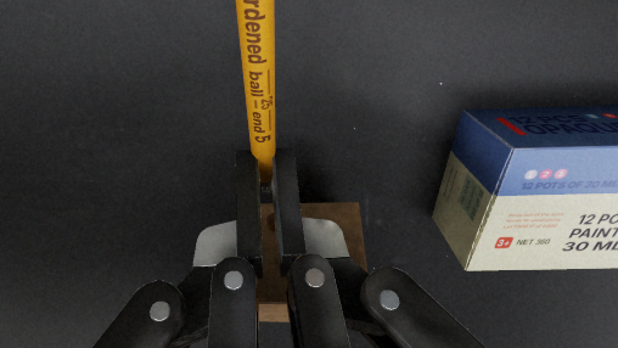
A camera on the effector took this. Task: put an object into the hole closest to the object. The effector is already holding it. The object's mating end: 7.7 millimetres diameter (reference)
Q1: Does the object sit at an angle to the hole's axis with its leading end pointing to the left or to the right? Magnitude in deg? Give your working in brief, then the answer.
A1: Leading end at (265, 189)
50 mm back along its center line: (259, 94)
If it were straight, that would be at (249, 94)
The difference has a component of 10.4 px to the right
At about 3.85 px/mm, that's 10.4 / 3.85 = 2.7 mm
Its back end leans asin(2.7 / 50) = 3° that way, so its leading end points to the left
Answer: 3 deg left
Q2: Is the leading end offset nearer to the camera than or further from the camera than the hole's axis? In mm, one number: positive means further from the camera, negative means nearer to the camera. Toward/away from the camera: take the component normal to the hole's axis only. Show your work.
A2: Leading end at (265, 189), hole at (276, 221)
Gap along the axis ≈ 32.5 mm
Pushed straight in, it lands at (271, 225)
Its miss has a component of 3.2 px nearer to the camera
Scale that way ≈ 2.05 px/mm
Offset = 3.2 / 2.05 = 1.6 mm
Answer: -1.6
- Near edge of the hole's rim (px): (277, 231)
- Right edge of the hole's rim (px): (286, 220)
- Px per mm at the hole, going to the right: 2.2
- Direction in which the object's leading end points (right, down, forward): [0.04, 0.54, 0.84]
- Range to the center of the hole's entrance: 16.8 cm
